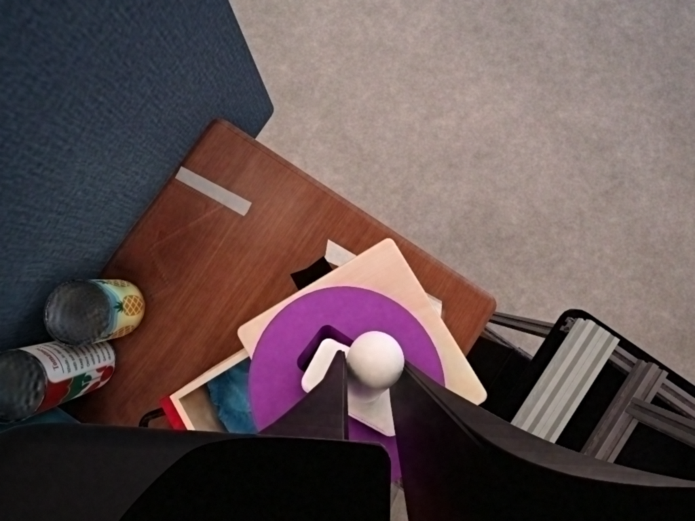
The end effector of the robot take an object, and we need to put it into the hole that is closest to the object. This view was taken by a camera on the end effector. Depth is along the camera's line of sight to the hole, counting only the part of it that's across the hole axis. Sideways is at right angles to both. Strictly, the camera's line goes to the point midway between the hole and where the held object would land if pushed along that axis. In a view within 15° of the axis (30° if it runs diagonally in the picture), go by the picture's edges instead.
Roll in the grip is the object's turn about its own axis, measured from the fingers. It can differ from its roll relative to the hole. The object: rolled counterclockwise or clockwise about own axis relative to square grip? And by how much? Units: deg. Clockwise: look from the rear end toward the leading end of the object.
22° clockwise

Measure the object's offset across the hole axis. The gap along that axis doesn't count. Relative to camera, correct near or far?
Far

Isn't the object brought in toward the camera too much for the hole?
Yes

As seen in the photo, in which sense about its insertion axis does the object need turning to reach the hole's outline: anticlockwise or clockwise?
clockwise

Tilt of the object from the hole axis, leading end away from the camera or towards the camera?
Away

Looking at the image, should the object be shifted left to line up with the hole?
Yes

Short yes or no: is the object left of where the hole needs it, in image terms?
No

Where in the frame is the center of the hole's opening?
(350, 370)

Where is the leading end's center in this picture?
(356, 386)

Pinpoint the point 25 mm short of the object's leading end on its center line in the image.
(365, 373)

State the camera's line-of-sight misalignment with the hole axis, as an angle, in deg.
18

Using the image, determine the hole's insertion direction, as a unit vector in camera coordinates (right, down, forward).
[-0.13, 0.58, 0.80]

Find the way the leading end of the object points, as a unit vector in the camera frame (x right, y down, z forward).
[-0.12, 0.54, 0.83]

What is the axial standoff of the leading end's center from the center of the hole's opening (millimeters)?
4.2

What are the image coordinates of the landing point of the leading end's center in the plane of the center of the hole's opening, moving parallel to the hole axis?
(355, 388)

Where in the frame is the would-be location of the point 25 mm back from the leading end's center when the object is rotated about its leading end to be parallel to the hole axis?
(366, 370)
